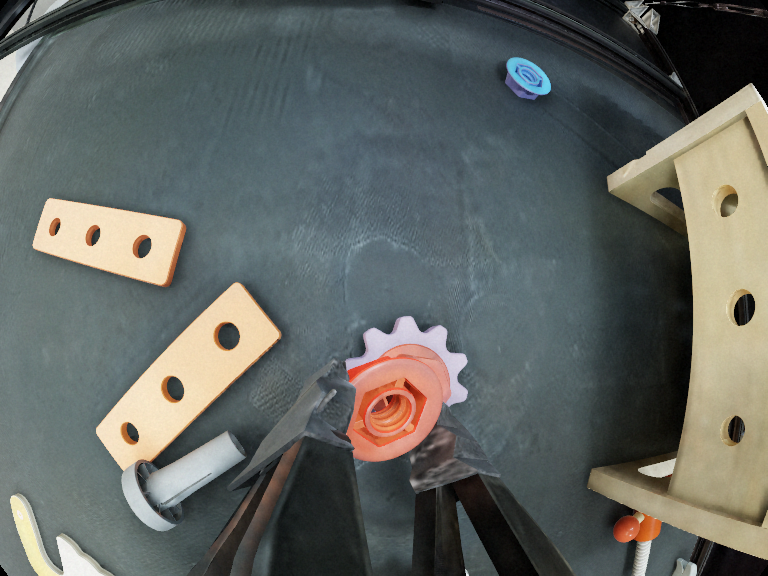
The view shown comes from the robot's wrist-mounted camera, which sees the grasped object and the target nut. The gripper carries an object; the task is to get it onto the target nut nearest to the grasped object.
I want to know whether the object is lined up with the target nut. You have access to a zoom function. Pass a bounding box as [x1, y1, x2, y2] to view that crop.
[260, 220, 570, 530]
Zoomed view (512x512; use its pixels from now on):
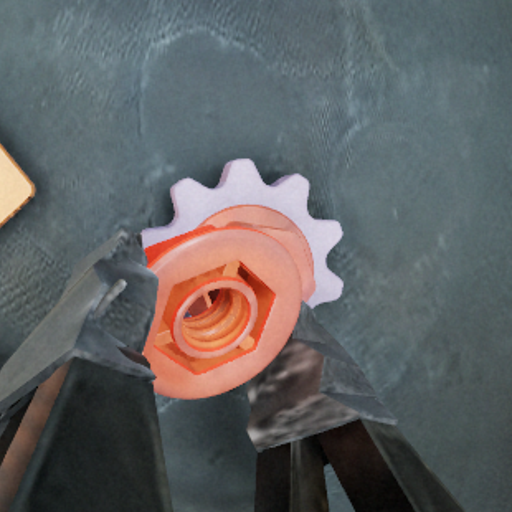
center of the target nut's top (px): (260, 281)
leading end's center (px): (189, 288)
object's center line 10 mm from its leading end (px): (211, 314)
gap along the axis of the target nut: 15.4 mm
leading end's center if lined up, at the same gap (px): (280, 292)
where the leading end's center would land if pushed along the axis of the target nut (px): (180, 277)
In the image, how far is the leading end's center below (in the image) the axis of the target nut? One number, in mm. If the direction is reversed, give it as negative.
-1.5
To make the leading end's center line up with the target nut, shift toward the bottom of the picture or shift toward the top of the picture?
down
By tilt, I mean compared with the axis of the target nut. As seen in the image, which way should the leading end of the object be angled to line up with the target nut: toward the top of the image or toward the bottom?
bottom
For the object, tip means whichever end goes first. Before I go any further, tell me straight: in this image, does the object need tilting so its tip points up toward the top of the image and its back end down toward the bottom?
No
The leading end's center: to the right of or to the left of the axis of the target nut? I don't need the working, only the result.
left
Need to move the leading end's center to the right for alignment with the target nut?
yes
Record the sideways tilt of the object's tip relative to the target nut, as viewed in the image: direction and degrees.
Left, 14.9°
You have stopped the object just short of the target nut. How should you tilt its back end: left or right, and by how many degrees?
Left, 14.9°
